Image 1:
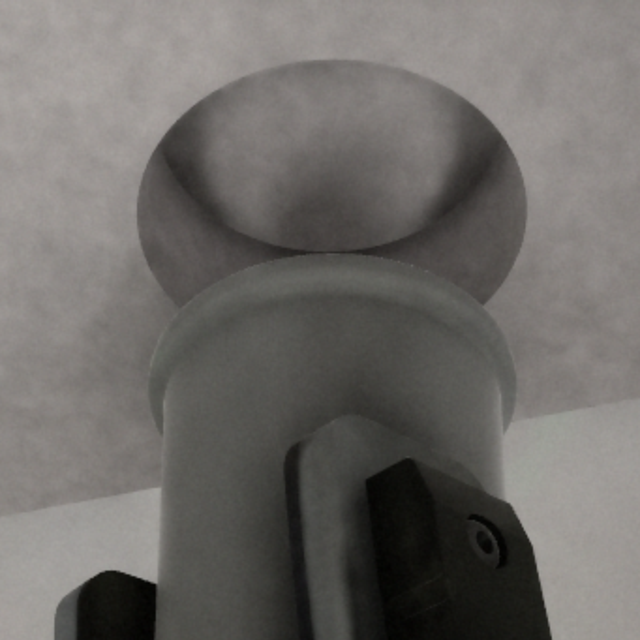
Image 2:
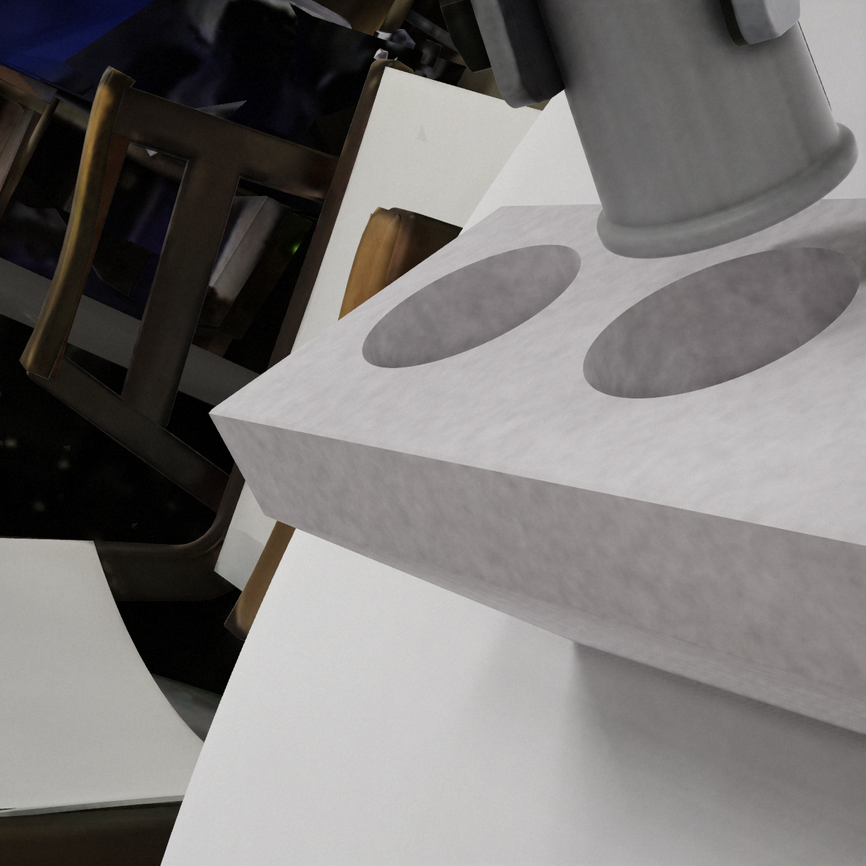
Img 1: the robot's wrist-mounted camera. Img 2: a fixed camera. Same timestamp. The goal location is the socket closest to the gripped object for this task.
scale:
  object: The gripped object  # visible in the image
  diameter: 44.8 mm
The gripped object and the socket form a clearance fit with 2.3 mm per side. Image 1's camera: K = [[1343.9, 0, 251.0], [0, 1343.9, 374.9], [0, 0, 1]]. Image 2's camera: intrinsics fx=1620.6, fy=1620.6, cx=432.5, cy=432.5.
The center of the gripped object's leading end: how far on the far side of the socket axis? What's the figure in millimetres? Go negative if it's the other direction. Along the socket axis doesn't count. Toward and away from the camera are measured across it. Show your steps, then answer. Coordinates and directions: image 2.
Image 2: leading end at [729, 199], socket at [717, 319]
Image 1: leading end at [331, 383], socket at [330, 227]
Let g be the gap along the axis, d the offset away from image 2's camera, and s the offset to the right in image 2
s ≈ 9.0 mm
In image 2 it looks 18.1 mm out along the axis: 0.92 g + 0.39 d - 0.01 s = 18.1
In image 1 it looks 0.0 mm across the axis (right is positive): 0.91 d - 0.42 s = 0.0
Solving: g = 18.0 mm, d = 4.2 mm
Final answer: 4.2
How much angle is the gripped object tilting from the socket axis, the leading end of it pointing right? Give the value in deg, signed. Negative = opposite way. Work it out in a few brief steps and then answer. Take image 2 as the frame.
Leading end at [729, 199]
30 mm back along its center line: [668, 33]
If it were straight, that would be at [666, 34]
The difference has a component of 2.2 px right
At about 6.36 px/mm, that's 2.2 / 6.36 = 0.3 mm
Its tail end leans asin(0.3 / 30) = 1° that way, so its leading end points left
Final answer: -1
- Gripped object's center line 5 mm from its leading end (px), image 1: [331, 413]
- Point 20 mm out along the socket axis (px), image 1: [331, 336]
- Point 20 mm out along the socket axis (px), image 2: [676, 216]
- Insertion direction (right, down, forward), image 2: [0.41, 0.83, 0.38]
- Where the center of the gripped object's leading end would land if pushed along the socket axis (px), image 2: [764, 291]
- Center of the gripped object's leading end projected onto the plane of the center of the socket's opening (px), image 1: [330, 285]
